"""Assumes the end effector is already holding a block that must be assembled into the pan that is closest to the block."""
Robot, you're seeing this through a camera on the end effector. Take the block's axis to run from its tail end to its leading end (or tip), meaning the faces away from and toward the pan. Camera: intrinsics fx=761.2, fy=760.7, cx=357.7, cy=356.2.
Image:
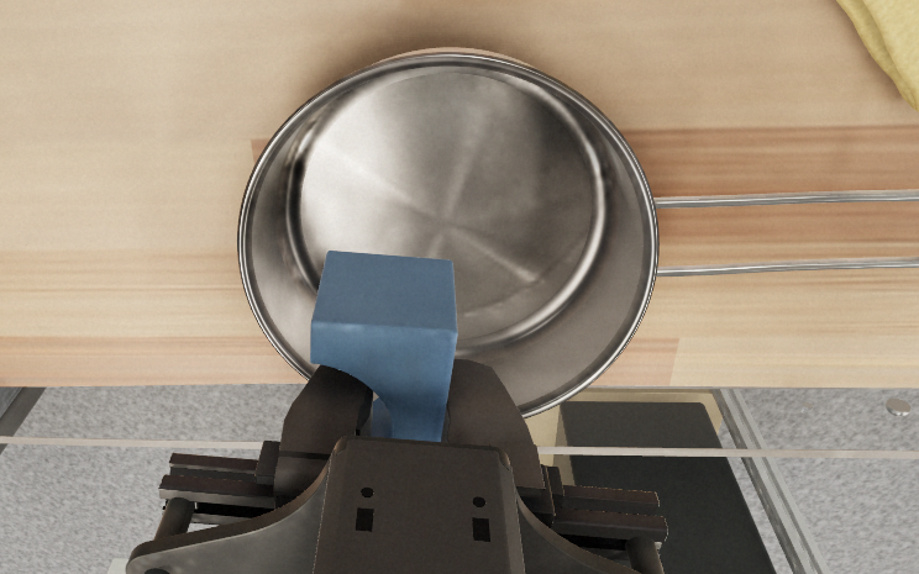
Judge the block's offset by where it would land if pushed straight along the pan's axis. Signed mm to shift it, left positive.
-13.4 mm

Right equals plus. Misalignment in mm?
-13.4 mm

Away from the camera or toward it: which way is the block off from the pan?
away
